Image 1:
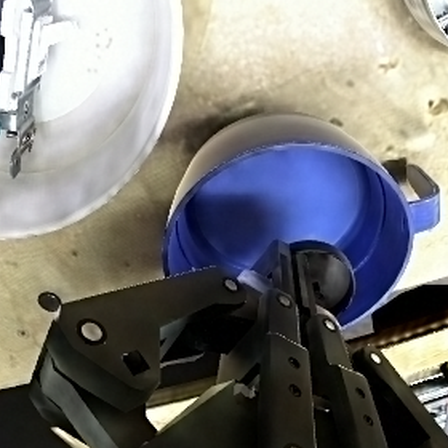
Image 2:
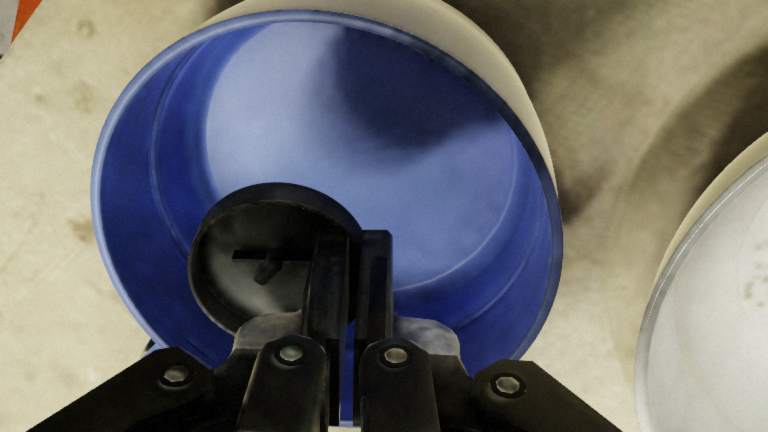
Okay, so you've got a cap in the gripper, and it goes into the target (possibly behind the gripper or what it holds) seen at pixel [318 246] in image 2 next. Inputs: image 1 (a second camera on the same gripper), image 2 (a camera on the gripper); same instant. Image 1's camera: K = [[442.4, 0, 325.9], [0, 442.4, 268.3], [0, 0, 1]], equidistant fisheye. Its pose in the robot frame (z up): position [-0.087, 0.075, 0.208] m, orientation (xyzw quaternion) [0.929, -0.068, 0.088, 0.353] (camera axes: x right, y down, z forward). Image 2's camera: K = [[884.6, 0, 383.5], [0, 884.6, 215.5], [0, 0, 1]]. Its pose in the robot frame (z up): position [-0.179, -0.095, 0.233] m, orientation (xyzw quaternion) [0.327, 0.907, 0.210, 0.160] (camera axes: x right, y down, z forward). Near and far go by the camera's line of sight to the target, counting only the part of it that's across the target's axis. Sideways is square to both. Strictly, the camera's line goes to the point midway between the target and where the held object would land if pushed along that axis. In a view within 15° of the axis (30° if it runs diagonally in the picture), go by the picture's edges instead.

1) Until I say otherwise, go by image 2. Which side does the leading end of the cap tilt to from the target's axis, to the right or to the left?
Left
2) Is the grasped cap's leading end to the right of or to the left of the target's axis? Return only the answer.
Left
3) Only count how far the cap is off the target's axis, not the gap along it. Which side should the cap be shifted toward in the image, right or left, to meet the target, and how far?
Right, 6.4 mm
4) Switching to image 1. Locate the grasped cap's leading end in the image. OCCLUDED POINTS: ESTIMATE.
(306, 279)
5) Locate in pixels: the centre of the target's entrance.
(292, 262)
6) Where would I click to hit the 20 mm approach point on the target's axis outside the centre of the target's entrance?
(300, 295)
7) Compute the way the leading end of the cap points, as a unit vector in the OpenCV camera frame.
[-0.12, -0.56, 0.82]
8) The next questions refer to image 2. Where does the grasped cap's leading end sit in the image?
(282, 256)
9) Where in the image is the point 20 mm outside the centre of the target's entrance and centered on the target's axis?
(297, 297)
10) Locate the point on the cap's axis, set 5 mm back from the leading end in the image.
(280, 270)
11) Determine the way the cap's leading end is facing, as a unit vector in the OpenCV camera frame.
[0.01, -0.52, 0.85]
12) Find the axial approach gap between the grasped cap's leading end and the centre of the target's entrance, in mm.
6.5 mm
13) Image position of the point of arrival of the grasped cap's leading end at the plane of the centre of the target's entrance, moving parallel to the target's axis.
(289, 241)
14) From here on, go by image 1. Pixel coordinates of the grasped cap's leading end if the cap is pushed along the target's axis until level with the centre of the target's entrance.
(304, 269)
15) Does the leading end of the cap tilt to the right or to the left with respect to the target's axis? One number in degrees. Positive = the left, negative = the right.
-4
